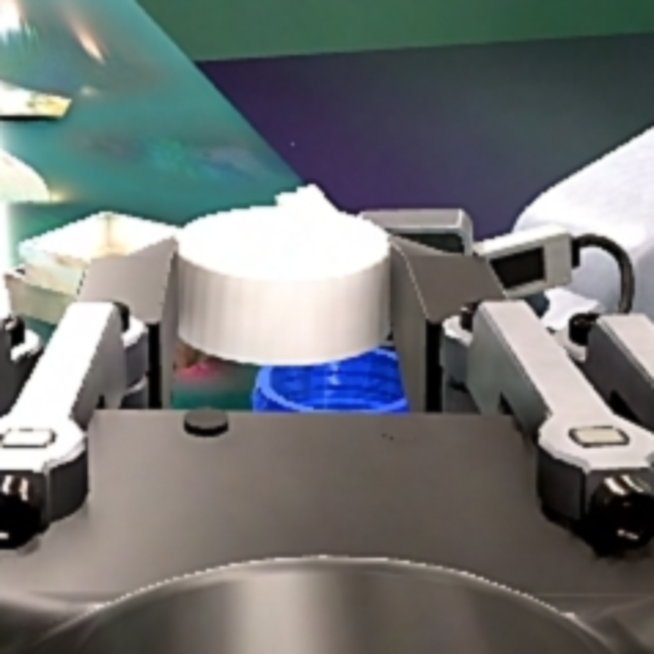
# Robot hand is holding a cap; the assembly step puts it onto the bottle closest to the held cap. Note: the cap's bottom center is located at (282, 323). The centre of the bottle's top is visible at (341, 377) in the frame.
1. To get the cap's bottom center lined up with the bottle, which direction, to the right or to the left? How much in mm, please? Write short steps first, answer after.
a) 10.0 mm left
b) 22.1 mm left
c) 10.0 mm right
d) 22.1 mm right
Bottom at (282, 323), bottle at (341, 377)
Gap along the axis ≈ 14.0 mm
Pushed straight on, it lands at (284, 401)
Its miss has a component of 57.8 px to the left
Scale that way ≈ 5.77 px/mm
Offset = 57.8 / 5.77 = 10.0 mm
Final answer: c
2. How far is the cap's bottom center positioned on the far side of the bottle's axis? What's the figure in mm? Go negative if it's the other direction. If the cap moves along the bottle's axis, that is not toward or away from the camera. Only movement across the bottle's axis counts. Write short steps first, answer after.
Bottom at (282, 323), bottle at (341, 377)
Gap along the axis ≈ 14.0 mm
Pushed straight on, it lands at (284, 401)
Its miss has a component of 23.2 px nearer to the camera
Scale that way ≈ 2.5 px/mm
Offset = 23.2 / 2.5 = 9.3 mm
Final answer: -9.3
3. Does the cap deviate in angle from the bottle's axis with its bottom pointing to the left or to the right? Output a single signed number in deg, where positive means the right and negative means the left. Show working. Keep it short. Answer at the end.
Bottom at (282, 323)
10 mm back along its center line: (282, 266)
If it were straight, that would be at (281, 266)
The difference has a component of 1.4 px to the right
At about 5.97 px/mm, that's 1.4 / 5.97 = 0.2 mm
Its top leans asin(0.2 / 10) = 1° that way, so its bottom points to the left
Final answer: -1
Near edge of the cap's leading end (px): (280, 367)
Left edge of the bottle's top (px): (256, 377)
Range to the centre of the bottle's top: 24.6 cm
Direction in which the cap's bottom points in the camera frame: [0.00, 0.99, 0.15]
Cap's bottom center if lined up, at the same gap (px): (340, 302)
